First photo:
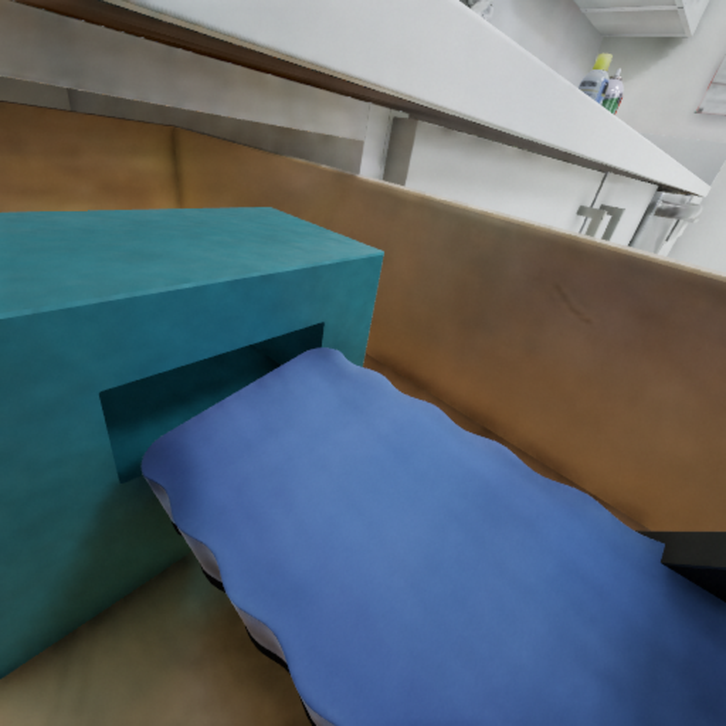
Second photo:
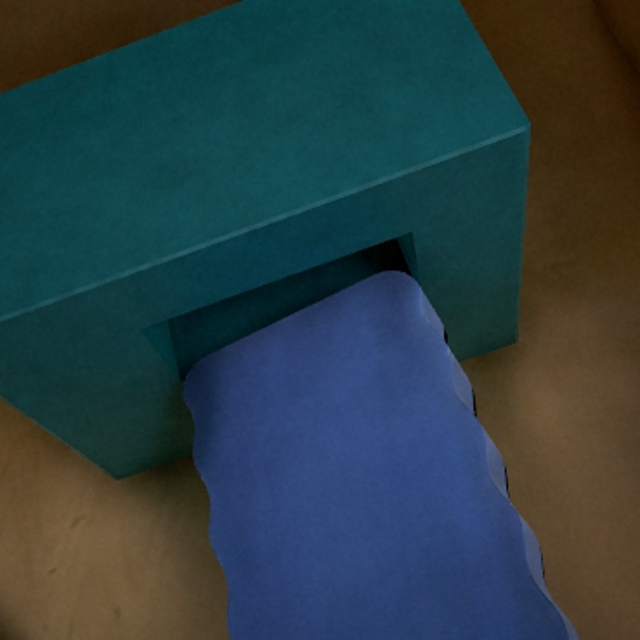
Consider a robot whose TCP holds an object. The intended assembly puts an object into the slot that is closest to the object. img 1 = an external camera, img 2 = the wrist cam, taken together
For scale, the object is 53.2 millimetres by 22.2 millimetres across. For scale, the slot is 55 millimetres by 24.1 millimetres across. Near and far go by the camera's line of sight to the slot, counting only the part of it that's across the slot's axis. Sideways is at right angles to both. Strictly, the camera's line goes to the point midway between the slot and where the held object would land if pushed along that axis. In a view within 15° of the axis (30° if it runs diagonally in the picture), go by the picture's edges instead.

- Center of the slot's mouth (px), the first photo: (236, 392)
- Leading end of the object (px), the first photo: (247, 419)
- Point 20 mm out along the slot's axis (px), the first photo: (289, 437)
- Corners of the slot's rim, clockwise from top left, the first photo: (95, 393), (324, 321), (316, 391), (120, 485)
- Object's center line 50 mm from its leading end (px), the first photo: (403, 556)
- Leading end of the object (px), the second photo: (307, 336)
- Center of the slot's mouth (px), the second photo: (287, 312)
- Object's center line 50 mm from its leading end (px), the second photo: (379, 567)
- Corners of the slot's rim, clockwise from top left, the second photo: (137, 330), (412, 231), (422, 296), (181, 381)
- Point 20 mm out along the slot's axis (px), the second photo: (314, 398)
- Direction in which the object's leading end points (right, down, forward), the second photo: [-0.25, -0.82, 0.51]
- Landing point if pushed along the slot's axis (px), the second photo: (304, 329)
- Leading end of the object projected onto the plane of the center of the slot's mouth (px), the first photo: (243, 415)
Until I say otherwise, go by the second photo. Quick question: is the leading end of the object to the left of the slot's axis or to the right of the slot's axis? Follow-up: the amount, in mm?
Right, 2.3 mm
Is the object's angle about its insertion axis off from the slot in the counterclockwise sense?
Yes.
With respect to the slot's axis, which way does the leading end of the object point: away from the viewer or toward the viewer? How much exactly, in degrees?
Away, 1°
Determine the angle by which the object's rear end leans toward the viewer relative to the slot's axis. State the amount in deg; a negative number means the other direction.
+1
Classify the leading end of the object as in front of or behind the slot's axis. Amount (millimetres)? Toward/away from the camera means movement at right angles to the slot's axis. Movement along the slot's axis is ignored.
Behind, 8.3 mm
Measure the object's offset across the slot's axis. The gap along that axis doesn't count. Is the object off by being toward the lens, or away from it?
Away from the lens, 8.3 mm.
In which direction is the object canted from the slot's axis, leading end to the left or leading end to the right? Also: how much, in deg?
0°
